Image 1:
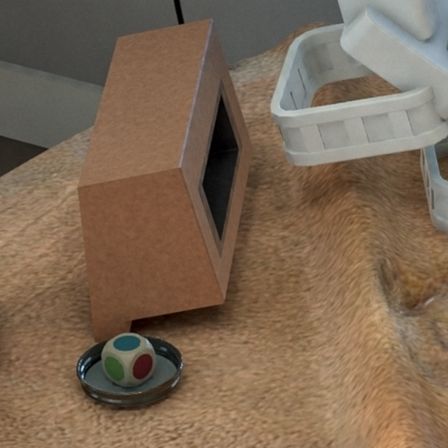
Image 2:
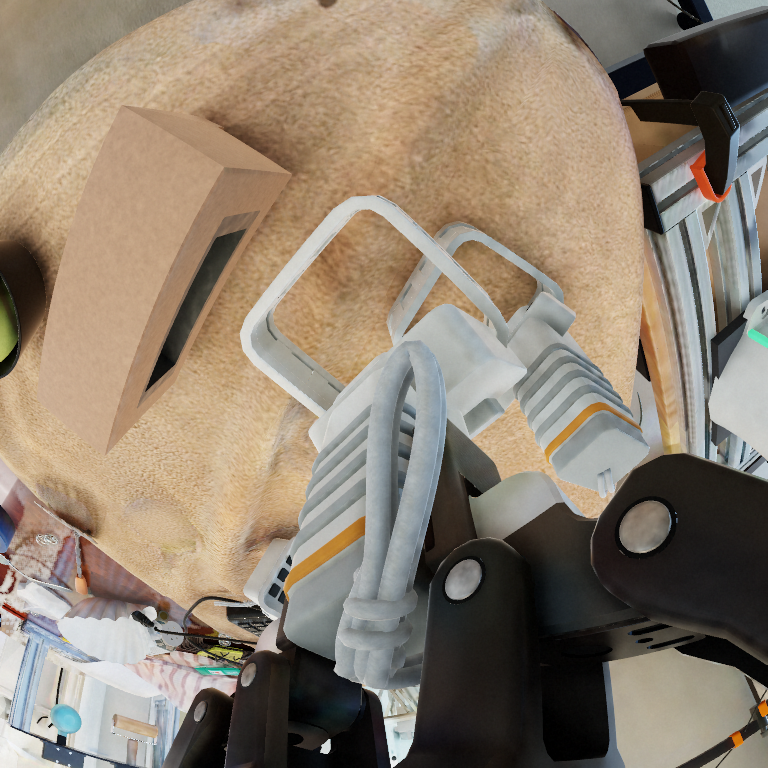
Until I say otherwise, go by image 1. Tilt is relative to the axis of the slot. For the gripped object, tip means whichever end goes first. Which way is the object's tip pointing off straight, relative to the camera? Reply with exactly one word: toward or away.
away
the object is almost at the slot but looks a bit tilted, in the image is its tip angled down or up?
its tip is angled up.
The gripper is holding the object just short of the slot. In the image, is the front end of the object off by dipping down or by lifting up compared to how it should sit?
up
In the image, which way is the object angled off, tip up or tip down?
Tip up
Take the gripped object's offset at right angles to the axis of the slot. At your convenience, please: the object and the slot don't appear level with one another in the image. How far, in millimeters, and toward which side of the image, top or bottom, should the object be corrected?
Toward the bottom, 23.0 mm
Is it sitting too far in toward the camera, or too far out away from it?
Too far out away from it
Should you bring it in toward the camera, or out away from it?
In toward the camera
